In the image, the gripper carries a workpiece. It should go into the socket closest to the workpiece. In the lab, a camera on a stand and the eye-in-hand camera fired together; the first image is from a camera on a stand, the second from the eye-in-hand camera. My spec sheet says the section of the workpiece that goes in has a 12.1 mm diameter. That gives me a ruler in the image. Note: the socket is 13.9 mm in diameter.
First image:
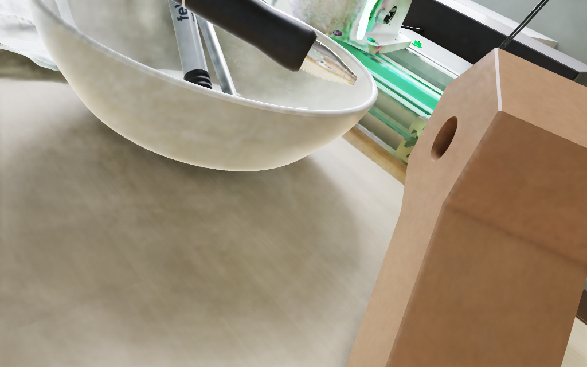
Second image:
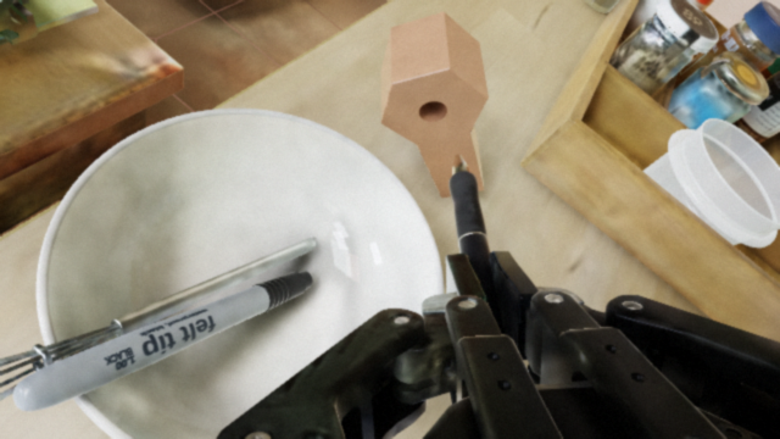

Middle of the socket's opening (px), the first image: (443, 138)
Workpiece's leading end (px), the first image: (354, 81)
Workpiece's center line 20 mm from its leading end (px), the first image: (287, 41)
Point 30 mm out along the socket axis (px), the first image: (347, 97)
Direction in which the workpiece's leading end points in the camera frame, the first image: [0.87, 0.49, 0.09]
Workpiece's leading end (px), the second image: (458, 156)
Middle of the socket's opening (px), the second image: (433, 111)
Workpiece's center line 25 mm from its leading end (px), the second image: (465, 198)
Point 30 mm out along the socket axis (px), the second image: (436, 160)
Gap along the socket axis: 30.6 mm
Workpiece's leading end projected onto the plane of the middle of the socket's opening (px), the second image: (452, 106)
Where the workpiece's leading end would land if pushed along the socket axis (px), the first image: (461, 128)
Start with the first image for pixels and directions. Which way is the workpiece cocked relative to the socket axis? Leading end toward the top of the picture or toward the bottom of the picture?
Down
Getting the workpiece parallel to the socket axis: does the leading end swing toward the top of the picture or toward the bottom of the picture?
Up
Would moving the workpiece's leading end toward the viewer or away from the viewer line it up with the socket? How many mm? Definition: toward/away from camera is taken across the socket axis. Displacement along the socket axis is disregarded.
8.9 mm away
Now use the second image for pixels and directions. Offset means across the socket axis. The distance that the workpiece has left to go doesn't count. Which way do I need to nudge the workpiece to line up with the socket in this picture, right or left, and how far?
Left, 9.7 mm
